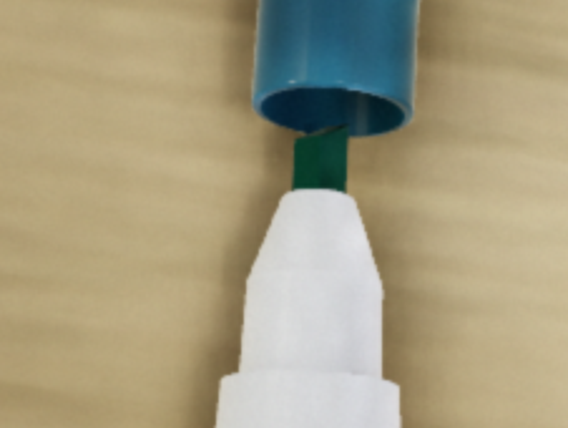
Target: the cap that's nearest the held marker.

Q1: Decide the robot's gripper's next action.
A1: It's lined up and straight, so push it straight in.
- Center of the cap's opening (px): (332, 112)
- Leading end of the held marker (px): (328, 121)
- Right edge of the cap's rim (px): (404, 118)
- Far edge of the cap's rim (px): (331, 135)
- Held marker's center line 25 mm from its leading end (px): (316, 392)
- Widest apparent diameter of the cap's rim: 144 px
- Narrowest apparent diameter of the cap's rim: 48 px
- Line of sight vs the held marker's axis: 71°
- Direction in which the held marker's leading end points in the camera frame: [0.03, -0.99, 0.15]
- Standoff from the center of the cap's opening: 0.2 mm
